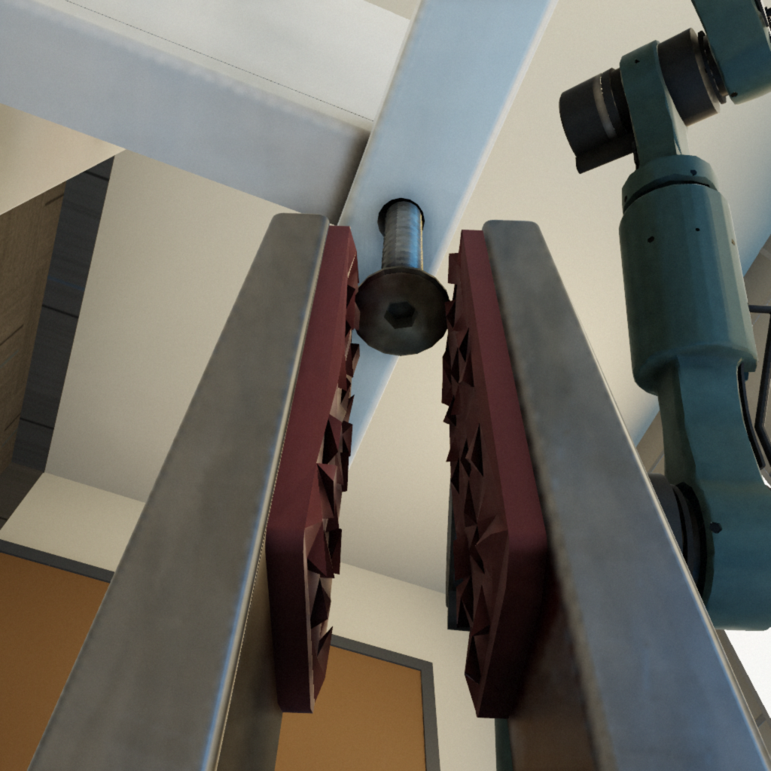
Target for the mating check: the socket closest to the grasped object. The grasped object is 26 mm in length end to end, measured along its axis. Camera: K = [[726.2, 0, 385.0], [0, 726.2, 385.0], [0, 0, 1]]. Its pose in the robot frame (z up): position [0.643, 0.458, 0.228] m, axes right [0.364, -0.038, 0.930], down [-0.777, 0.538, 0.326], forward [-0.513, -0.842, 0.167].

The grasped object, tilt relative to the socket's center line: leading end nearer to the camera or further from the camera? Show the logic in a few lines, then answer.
If it were straight, the grasped object would be seen about 16° from end-on
It's seen about 22° from end-on
Its rear end leans 22 - 16 = 6° further from the camera, so its leading end points nearer to the camera
=> nearer

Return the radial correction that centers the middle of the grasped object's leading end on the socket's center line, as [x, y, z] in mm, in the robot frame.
[-1.5, 0.1, 0.3]

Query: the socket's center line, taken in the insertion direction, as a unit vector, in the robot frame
[-0.07, -1.00, 0.00]

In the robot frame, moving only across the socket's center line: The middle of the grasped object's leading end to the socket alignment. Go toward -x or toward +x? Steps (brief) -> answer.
Move to the right ≈ -0.3 mm, along [0.40, -0.03, 0.92]
Move further from the camera ≈ 1.5 mm, along [-0.92, 0.06, 0.40]
x: -0.3 × 0.4 + 1.5 × -0.92 = -1.5 mm
=> -x

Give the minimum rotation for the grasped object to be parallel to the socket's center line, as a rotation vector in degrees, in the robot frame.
[-1, 0, -6]

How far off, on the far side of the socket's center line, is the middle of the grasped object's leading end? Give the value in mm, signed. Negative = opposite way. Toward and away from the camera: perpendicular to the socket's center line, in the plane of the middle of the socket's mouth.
-1.5

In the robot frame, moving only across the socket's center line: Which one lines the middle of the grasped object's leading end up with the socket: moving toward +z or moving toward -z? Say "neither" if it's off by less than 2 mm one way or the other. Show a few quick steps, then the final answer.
Move to the right ≈ -0.3 mm, along [0.40, -0.03, 0.92]
Move further from the camera ≈ 1.5 mm, along [-0.92, 0.06, 0.40]
z: -0.3 × 0.92 + 1.5 × 0.4 = 0.3 mm
=> neither
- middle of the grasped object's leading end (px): [403, 217]
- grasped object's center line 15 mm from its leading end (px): [402, 267]
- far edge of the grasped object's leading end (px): [403, 234]
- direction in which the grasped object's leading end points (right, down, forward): [0.03, -0.58, 0.82]
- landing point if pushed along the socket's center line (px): [403, 210]
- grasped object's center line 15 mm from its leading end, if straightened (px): [404, 254]
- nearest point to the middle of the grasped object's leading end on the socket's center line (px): [401, 228]
